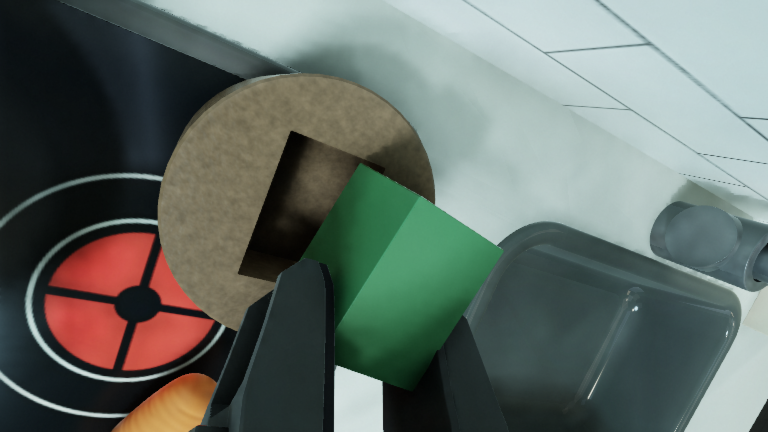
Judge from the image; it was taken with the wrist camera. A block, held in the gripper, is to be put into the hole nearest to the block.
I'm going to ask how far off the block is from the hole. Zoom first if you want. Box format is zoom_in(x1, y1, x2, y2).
zoom_in(150, 50, 510, 410)
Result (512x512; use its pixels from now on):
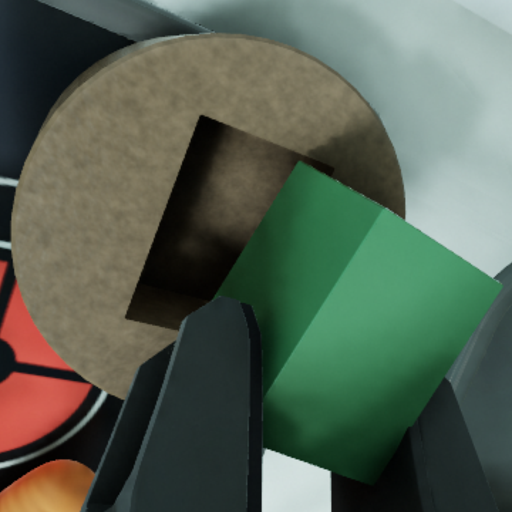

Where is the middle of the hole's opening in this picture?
(232, 240)

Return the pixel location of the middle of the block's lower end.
(299, 273)

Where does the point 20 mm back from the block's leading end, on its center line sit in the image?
(336, 313)

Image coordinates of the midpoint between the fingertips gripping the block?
(300, 344)

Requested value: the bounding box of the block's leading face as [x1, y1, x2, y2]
[193, 159, 396, 374]

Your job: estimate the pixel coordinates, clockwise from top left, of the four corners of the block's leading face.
(298, 159), (396, 222), (300, 374), (193, 328)

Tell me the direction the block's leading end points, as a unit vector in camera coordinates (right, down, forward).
[-0.37, -0.29, 0.88]

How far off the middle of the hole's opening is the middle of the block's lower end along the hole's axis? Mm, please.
2 mm

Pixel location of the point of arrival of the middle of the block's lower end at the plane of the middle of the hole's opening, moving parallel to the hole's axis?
(296, 269)

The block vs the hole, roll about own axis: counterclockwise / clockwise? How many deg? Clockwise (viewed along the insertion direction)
11° clockwise

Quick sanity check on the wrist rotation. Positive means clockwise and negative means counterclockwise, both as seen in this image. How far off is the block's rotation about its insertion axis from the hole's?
11°

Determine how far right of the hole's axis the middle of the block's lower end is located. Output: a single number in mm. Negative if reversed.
13

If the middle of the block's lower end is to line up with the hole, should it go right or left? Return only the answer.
Left

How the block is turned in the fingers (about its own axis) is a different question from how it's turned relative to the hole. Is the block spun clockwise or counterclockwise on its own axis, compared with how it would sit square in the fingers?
Clockwise

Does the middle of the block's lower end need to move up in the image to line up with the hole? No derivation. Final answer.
Yes
